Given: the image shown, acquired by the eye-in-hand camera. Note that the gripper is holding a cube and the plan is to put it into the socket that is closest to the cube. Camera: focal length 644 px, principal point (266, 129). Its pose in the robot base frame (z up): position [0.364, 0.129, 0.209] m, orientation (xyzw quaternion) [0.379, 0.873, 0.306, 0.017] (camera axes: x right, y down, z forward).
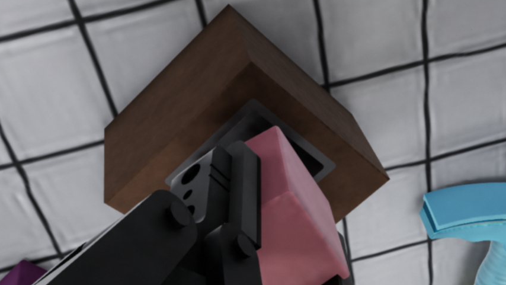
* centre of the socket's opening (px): (252, 173)
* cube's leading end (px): (257, 189)
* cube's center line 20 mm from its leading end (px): (263, 232)
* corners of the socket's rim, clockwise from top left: (176, 180), (252, 108), (325, 166), (252, 229)
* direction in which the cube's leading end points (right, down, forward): [-0.09, -0.49, 0.87]
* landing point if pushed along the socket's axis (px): (250, 167)

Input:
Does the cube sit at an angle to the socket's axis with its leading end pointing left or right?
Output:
right

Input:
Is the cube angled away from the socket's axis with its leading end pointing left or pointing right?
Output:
right

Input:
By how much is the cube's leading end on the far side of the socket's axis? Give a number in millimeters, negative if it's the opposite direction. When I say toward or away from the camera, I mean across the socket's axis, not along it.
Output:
-2.3

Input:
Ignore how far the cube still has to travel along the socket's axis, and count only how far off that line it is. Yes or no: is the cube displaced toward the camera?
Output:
Yes

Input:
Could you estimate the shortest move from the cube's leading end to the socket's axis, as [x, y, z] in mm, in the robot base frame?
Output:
[1.1, 2.0, 0.0]

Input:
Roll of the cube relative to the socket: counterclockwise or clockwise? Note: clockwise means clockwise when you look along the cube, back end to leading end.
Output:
clockwise

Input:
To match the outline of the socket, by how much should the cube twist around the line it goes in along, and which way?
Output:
Anticlockwise, 14°.

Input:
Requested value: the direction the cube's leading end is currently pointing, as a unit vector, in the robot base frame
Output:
[-0.03, 0.13, -0.99]

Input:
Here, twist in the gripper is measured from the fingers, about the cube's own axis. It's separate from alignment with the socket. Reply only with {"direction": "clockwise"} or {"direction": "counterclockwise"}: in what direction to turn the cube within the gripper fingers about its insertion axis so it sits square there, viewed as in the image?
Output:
{"direction": "counterclockwise"}

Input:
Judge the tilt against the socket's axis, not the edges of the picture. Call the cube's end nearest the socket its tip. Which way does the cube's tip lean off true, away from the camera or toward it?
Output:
Away

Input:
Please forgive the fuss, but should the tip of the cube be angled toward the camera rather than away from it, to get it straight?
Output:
Yes

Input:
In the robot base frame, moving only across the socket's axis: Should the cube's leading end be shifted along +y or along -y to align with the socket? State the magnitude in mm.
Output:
2.0 mm +y

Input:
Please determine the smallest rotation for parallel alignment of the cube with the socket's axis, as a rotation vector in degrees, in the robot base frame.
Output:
[-8, -2, 0]

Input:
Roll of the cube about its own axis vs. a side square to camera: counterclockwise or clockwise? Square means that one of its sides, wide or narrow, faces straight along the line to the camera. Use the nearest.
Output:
counterclockwise
